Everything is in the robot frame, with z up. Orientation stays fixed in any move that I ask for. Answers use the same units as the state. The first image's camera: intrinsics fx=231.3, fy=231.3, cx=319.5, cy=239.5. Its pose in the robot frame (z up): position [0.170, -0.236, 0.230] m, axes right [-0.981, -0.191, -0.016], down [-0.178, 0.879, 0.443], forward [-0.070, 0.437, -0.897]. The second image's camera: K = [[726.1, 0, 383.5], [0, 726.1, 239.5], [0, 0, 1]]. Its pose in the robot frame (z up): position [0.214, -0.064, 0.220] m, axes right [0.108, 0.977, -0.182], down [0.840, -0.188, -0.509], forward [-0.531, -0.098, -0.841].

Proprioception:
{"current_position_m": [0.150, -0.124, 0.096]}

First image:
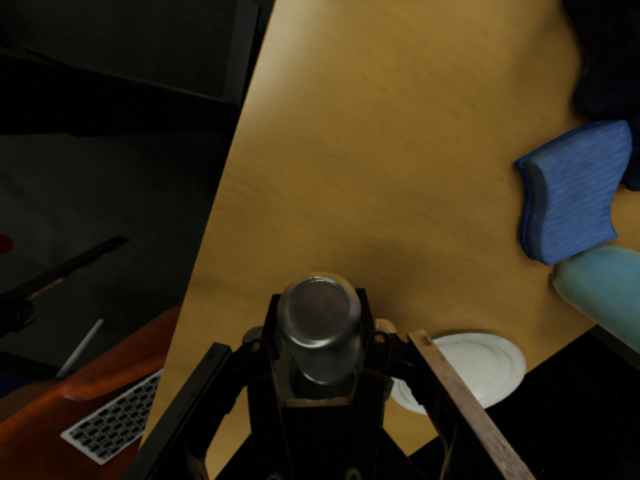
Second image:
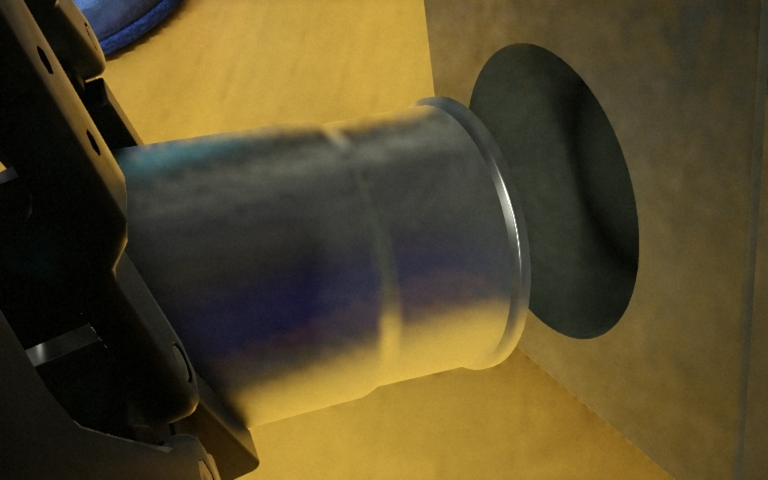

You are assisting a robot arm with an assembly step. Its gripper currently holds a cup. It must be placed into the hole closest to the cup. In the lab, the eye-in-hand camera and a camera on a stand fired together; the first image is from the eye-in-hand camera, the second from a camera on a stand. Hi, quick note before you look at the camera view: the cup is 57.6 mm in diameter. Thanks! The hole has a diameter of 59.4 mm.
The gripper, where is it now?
[0.150, -0.124, 0.096]
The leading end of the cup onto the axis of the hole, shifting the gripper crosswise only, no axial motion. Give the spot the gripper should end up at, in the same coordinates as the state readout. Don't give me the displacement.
[0.155, -0.119, 0.109]
